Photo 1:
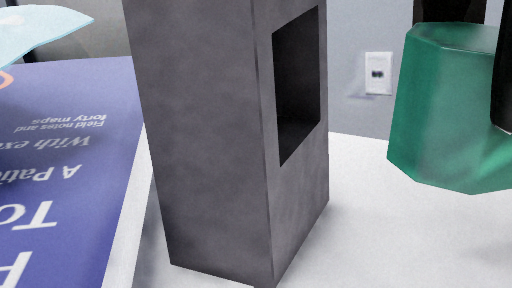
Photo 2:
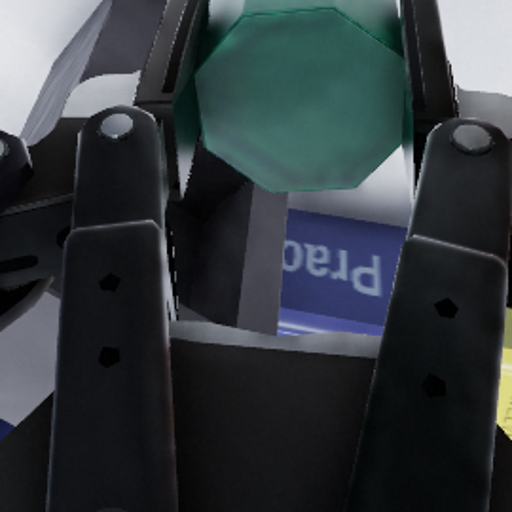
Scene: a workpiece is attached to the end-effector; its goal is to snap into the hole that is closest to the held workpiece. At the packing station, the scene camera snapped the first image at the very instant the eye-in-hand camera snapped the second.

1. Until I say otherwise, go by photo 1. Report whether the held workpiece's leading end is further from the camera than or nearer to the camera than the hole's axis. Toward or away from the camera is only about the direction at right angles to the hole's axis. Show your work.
Photo 1: leading end at (400,92), hole at (299,83)
Photo 2: leading end at (246,106), hole at (172,202)
Let g be the gap along the axis, d the offset away from photo 1's camera, and s the offset downward in photo 1
s ≈ 0.2 mm
In photo 1 it looks 31.3 mm out along the axis: 0.94 g + 0.35 d = 31.3
In photo 2 it looks -3.2 mm across the axis (down is positive): -1.0 d - 0.07 s = -3.2
Solving: g = 32.1 mm, d = 3.2 mm
=> Further

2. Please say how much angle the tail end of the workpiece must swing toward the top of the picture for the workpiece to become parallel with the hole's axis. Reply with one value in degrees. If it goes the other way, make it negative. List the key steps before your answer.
Leading end at (400,92)
20 mm back along its center line: (468,104)
If it were straight, that would be at (469,97)
The difference has a component of 6.5 px toward the bottom of the picture
At about 3.42 px/mm, that's 6.5 / 3.42 = 1.9 mm
Its tail end leans asin(1.9 / 20) = 5° that way, so its leading end points toward the top of the picture
=> 5

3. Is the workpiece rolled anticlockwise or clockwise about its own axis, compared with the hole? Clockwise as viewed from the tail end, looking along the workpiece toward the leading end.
Clockwise

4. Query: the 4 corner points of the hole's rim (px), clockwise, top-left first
(271,33), (318,3), (320,120), (279,168)

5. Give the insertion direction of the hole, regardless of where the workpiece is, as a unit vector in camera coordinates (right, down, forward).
[-0.90, -0.12, 0.41]

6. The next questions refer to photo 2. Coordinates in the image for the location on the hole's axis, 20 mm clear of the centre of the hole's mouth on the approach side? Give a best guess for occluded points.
(223,151)

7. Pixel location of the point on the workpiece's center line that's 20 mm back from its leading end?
(307,41)

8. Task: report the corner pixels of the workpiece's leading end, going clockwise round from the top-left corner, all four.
(222,30), (286,75), (276,199), (197,144)

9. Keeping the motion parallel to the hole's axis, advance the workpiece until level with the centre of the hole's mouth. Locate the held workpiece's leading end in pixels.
(162,190)

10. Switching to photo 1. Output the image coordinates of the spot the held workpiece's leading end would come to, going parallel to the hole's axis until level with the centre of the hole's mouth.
(302,84)

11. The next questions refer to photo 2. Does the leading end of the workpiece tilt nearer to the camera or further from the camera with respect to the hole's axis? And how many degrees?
5° nearer
